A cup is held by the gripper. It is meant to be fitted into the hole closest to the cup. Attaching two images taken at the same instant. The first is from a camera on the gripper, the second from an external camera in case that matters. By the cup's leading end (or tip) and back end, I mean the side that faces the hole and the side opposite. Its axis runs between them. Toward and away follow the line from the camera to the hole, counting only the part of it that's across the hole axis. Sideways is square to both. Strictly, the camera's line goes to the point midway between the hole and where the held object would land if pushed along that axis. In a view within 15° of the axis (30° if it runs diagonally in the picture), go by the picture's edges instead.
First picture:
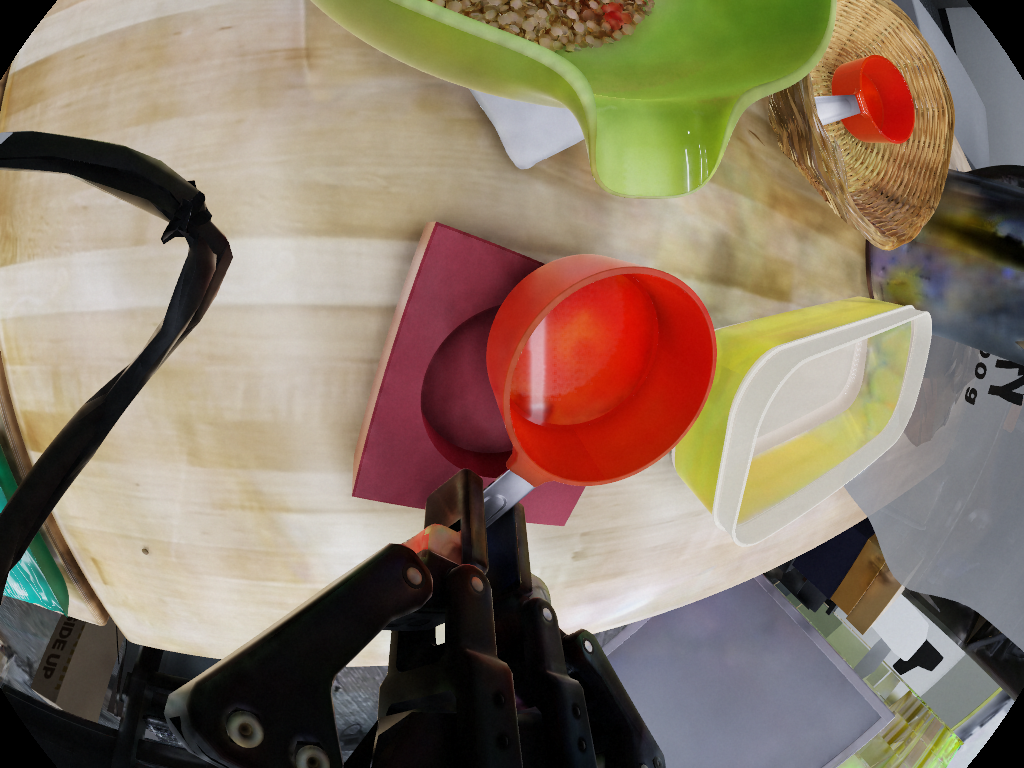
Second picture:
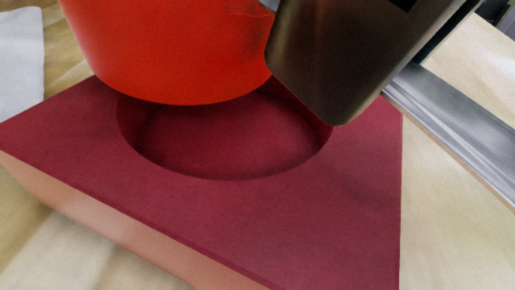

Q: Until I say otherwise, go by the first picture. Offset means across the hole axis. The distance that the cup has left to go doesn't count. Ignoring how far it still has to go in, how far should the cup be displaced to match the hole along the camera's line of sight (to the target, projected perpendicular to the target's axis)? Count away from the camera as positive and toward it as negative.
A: -2.4 mm

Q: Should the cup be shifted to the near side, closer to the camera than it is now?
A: Yes

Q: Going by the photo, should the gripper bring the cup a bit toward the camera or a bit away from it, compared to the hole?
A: A bit toward the camera, 2.4 mm.

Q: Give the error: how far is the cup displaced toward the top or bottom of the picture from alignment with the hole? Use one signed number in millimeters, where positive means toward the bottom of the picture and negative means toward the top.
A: -29.1 mm

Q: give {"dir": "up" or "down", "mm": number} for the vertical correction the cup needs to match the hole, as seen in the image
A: {"dir": "down", "mm": 29.1}

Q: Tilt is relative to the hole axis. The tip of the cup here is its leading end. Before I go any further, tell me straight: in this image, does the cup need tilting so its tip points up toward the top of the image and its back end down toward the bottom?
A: No
